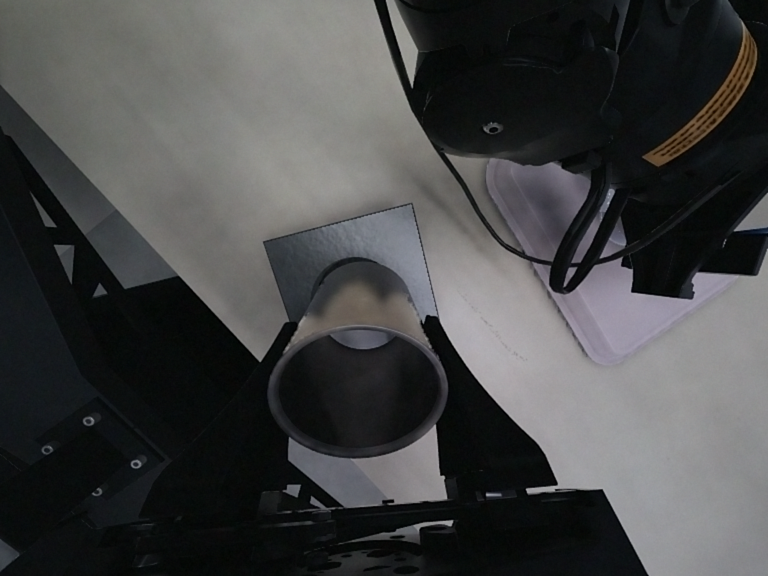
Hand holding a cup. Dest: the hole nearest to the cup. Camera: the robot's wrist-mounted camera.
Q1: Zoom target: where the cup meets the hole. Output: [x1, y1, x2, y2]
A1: [230, 170, 480, 420]
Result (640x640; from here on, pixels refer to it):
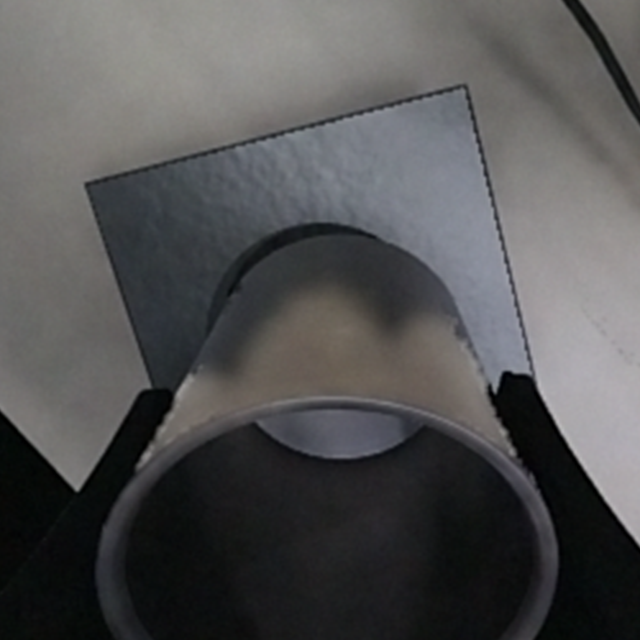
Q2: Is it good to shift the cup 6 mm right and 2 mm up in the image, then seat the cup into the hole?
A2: Not yet. That move goes the wrong way. Swing the cup's tail end 15 degrees up in the image, pivoting on its leading end. Shift the cup 6 mm left and 2 mm up in the image. Then slide it straight in.
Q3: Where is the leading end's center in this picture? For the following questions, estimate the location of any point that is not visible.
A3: [343, 353]
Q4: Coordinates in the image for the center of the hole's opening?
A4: [323, 338]
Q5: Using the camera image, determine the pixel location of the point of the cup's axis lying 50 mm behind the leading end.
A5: [338, 467]
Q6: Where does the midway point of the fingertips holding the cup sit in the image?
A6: [339, 405]
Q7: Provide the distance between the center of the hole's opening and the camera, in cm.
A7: 17.6 cm
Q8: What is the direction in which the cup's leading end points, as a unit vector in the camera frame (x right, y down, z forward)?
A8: [-0.06, -0.38, 0.92]
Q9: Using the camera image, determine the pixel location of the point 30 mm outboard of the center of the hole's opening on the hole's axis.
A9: [316, 361]
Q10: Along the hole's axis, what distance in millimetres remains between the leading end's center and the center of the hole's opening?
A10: Unclear when looking along the axis: roughly 2 to 20 mm. A side view would settle it.
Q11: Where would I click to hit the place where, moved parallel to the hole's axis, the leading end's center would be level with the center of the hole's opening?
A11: [344, 343]
